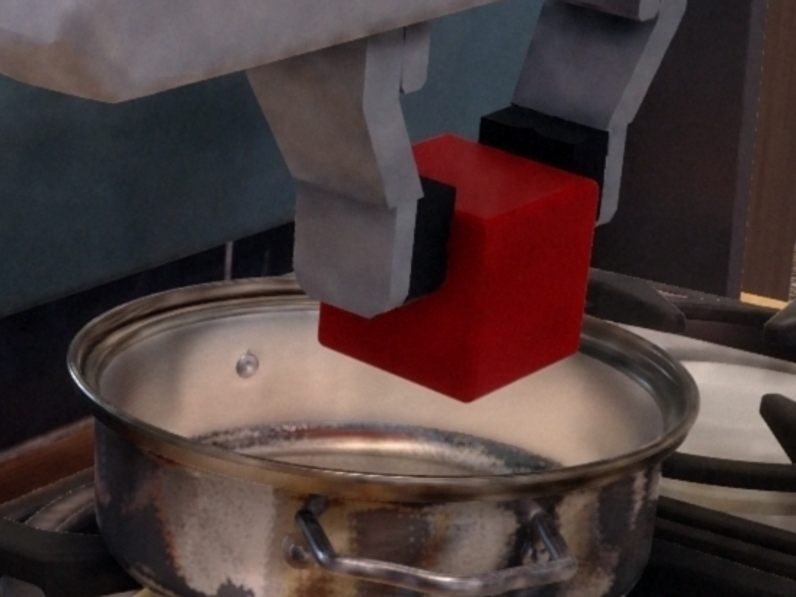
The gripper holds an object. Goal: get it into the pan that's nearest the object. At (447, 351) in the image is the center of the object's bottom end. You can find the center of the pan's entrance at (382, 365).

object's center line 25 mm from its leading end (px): (463, 199)
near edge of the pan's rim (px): (369, 471)
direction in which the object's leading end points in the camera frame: [-0.07, 0.93, 0.37]
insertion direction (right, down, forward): [-0.06, 0.96, 0.28]
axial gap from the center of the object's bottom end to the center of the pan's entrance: 4.7 mm
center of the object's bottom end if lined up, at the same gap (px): (384, 336)
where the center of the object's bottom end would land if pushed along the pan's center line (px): (445, 380)

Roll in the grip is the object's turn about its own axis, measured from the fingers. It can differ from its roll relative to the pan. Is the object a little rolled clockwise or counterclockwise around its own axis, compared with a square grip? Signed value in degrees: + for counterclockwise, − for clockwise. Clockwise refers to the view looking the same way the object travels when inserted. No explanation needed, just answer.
0.4

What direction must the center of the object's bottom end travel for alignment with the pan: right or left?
left

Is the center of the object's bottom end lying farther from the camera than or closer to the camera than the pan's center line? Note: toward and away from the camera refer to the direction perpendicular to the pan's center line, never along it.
closer

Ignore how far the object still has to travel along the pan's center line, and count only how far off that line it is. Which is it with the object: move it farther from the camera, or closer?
Move it farther from the camera, 4.8 mm.

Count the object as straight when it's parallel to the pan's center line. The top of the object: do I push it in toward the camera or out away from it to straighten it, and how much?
Out away from the camera, 5.8 degrees

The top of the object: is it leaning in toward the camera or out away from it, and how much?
In toward the camera, 5.8 degrees
